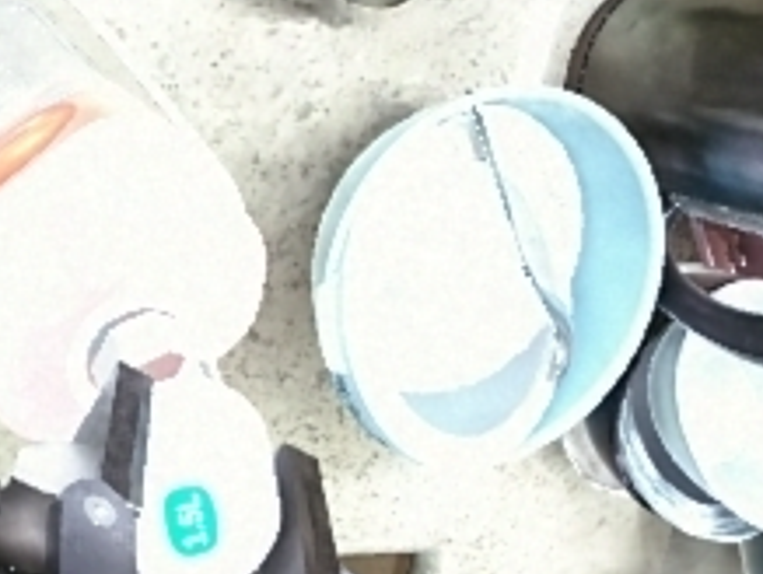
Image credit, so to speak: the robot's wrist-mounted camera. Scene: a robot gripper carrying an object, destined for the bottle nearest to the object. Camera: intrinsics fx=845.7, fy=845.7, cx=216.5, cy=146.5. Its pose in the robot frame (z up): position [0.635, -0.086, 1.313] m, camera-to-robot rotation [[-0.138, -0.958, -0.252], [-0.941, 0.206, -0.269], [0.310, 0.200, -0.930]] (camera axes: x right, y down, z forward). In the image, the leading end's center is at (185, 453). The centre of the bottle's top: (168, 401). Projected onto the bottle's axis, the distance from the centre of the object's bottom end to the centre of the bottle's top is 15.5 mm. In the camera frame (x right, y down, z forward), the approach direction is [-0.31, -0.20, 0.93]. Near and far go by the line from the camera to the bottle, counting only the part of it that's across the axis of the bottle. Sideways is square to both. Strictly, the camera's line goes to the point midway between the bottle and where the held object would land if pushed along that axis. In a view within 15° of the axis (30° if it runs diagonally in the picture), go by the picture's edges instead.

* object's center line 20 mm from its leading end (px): (190, 517)
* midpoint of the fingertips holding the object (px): (195, 444)
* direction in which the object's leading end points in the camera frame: [-0.07, -0.17, 0.98]
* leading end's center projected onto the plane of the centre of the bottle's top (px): (165, 413)
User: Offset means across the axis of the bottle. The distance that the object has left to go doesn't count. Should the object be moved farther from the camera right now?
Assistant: No
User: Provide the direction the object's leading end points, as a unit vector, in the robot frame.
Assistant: [-0.07, -0.23, -0.97]
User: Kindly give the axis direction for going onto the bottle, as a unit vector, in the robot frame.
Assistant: [0.00, 0.00, -1.00]
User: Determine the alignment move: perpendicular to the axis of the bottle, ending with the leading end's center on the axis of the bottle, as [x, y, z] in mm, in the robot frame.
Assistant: [2.5, -1.0, 0.0]
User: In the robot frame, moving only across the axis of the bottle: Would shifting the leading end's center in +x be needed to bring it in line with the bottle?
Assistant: yes
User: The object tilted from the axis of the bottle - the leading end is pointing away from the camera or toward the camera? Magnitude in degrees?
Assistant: away, 8°
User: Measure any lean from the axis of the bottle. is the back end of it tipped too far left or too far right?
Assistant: left
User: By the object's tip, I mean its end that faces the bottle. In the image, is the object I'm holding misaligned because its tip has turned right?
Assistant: Yes
